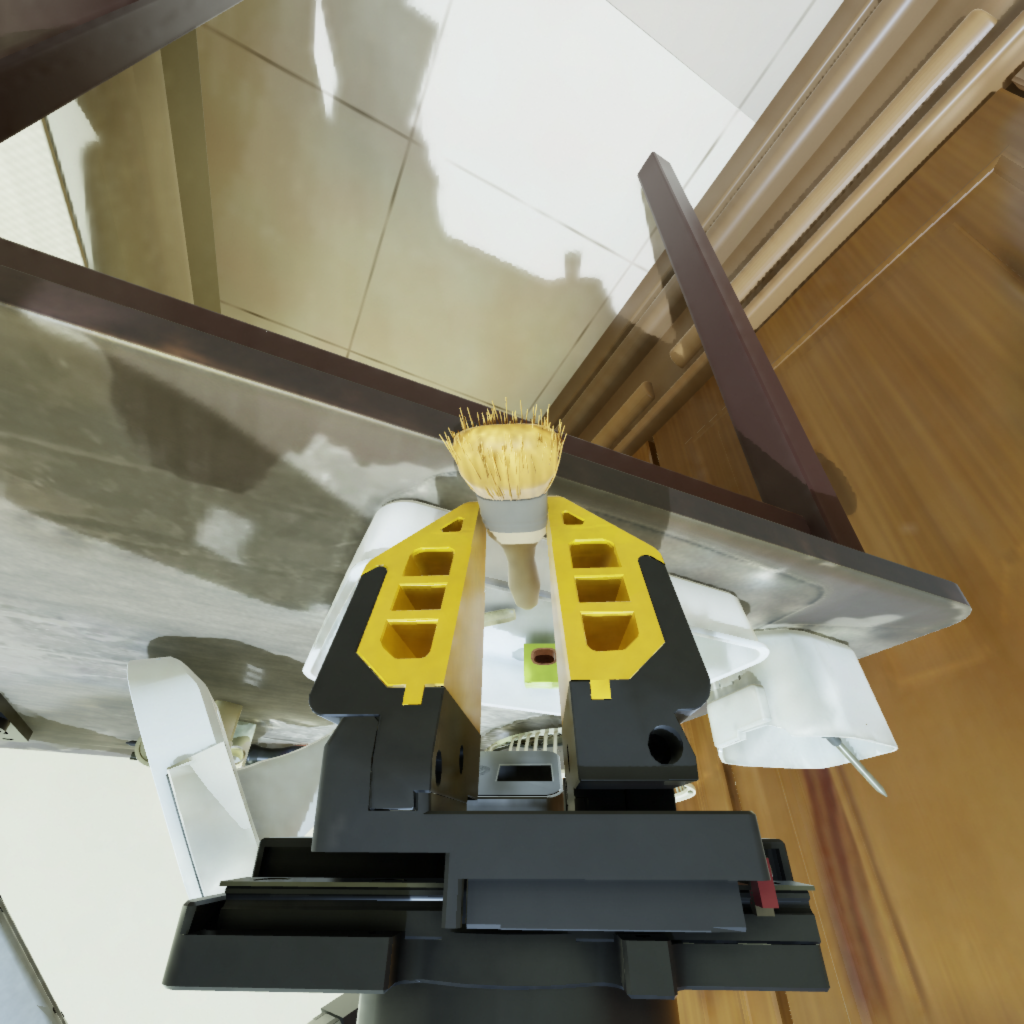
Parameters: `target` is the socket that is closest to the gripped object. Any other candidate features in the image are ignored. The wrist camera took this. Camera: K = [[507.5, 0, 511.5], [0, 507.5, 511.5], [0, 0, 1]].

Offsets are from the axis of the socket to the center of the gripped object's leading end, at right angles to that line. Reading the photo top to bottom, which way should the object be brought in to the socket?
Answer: Toward the bottom
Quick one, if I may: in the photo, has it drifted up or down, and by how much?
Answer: Up, 2.5 mm
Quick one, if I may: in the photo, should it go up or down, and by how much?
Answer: Down, 2.5 mm
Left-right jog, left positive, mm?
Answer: -8.4 mm
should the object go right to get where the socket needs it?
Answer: yes
